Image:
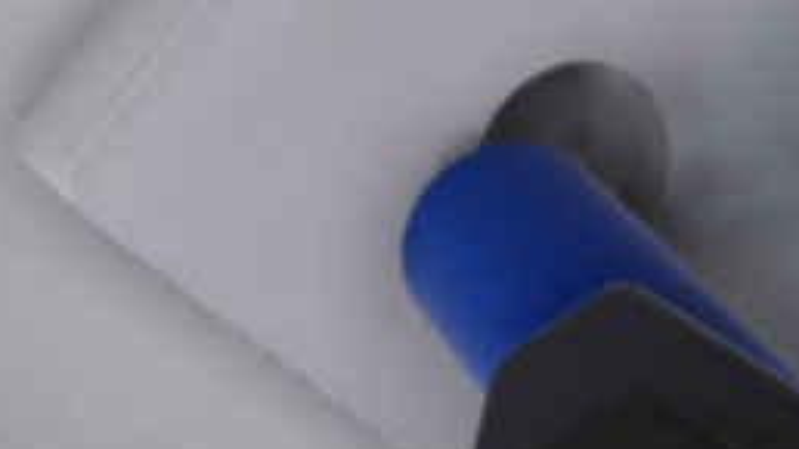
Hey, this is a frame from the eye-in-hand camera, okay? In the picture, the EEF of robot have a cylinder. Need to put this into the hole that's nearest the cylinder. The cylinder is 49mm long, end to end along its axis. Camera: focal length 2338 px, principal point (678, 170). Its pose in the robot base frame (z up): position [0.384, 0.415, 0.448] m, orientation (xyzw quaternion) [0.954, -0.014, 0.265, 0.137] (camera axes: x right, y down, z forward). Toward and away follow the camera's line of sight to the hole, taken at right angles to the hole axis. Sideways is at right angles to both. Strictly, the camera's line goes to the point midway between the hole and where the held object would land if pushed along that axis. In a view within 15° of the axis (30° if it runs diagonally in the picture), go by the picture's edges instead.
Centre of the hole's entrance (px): (575, 171)
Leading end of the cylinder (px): (503, 240)
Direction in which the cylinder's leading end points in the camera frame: [-0.39, -0.35, 0.85]
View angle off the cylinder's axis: 30°
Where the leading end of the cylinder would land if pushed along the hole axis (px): (481, 226)
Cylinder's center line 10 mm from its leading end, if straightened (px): (568, 280)

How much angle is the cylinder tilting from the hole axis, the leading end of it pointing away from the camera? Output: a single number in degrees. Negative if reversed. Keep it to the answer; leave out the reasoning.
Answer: 3

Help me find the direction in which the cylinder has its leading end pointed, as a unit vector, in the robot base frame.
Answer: [0.12, 0.09, -0.99]

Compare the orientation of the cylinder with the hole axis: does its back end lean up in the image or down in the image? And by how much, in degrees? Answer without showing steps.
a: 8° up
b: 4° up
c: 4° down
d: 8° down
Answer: d

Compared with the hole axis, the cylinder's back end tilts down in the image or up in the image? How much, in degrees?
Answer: 8° down

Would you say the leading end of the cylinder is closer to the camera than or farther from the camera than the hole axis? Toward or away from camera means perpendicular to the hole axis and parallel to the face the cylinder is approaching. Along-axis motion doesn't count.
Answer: Closer

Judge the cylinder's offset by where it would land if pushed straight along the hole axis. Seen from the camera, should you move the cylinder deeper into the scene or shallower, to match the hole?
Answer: Deeper

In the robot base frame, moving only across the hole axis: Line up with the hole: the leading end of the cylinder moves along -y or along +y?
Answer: +y

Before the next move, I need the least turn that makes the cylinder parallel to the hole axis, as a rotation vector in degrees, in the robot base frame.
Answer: [-5, 7, 0]
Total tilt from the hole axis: 9°
